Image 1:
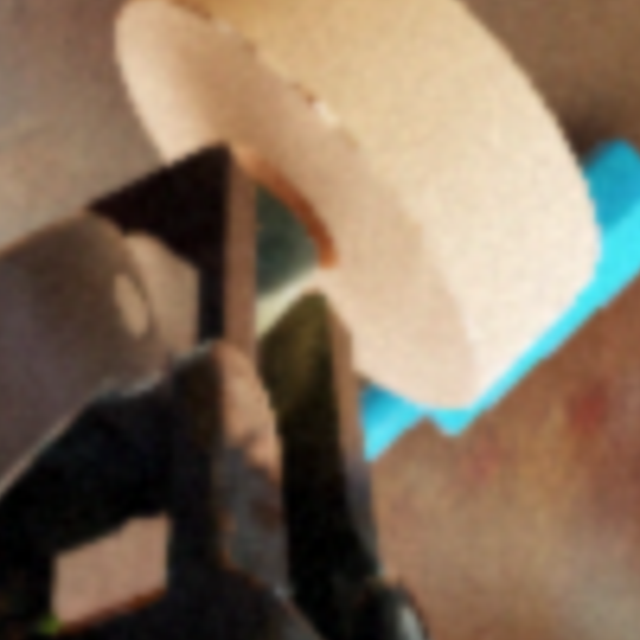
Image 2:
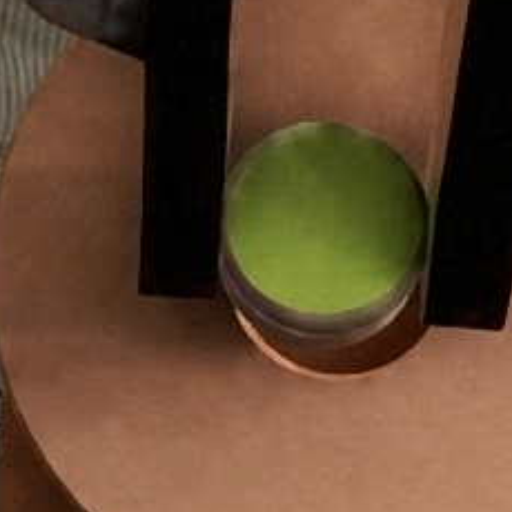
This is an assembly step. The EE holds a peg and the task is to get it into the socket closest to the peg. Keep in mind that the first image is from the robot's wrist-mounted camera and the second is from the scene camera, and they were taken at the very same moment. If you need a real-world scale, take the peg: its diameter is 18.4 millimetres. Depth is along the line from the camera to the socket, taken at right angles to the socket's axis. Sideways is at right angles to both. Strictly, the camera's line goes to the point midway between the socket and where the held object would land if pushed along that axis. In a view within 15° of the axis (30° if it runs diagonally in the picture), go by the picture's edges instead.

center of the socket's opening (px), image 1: [281, 208]
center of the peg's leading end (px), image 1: [263, 218]
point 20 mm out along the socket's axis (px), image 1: [162, 312]
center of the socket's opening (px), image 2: [336, 271]
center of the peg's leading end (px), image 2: [317, 250]
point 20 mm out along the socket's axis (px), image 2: [330, 274]
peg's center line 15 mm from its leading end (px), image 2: [322, 231]
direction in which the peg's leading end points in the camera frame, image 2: [0.10, 0.16, 0.98]
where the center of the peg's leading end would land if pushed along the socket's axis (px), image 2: [318, 250]
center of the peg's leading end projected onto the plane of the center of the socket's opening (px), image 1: [283, 201]
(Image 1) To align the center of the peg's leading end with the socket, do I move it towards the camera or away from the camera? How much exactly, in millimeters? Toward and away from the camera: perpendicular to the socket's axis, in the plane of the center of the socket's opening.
away, 2.5 mm
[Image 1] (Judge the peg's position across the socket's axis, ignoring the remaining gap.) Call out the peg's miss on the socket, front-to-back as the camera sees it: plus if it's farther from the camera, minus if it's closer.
-2.5 mm
